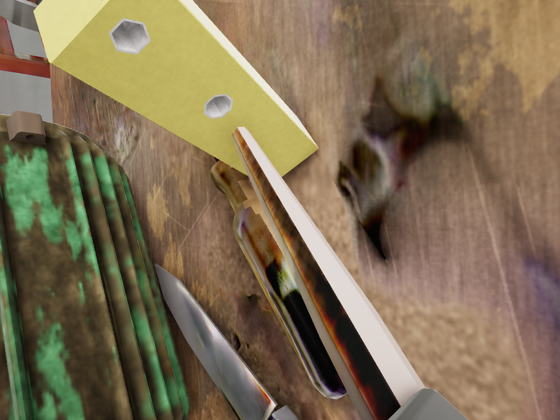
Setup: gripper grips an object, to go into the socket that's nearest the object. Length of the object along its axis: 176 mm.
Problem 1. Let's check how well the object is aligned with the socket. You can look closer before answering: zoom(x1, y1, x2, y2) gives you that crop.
zoom(150, 50, 320, 220)
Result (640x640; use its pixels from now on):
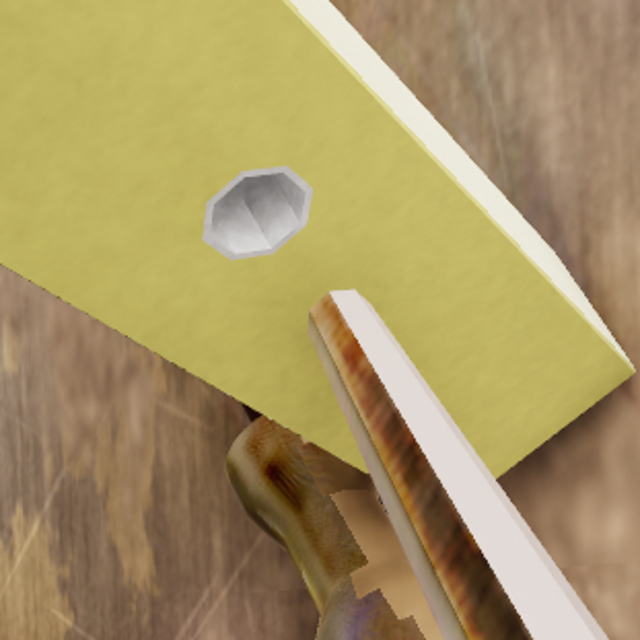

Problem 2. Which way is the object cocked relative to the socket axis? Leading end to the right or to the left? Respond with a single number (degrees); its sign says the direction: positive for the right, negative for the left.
0

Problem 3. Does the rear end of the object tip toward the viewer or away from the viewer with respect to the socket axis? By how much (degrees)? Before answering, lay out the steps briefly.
If it were straight, the object would be seen about 52° from end-on
It's seen about 39° from end-on
Its rear end leans 52 - 39 = 13° toward the viewer, so its leading end points away from the viewer
Answer: 13 degrees toward

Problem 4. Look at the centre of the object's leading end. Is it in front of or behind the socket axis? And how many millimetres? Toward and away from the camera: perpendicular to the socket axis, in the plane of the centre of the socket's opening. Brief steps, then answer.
Leading end at (339, 318), socket at (258, 214)
Gap along the axis ≈ 17.2 mm
Pushed straight in, it lands at (262, 185)
Its miss has a component of 22.7 px toward the viewer
Scale that way ≈ 7.8 px/mm
Offset = 22.7 / 7.8 = 2.9 mm
Answer: 2.9 mm in front

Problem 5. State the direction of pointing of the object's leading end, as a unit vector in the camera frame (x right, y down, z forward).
[-0.39, -0.69, 0.61]

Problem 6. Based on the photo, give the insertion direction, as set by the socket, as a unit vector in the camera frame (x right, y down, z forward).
[-0.45, -0.79, 0.41]

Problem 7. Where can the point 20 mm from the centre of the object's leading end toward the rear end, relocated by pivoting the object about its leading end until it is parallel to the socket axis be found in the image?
(440, 494)

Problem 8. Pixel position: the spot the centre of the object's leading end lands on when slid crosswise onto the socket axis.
(332, 345)
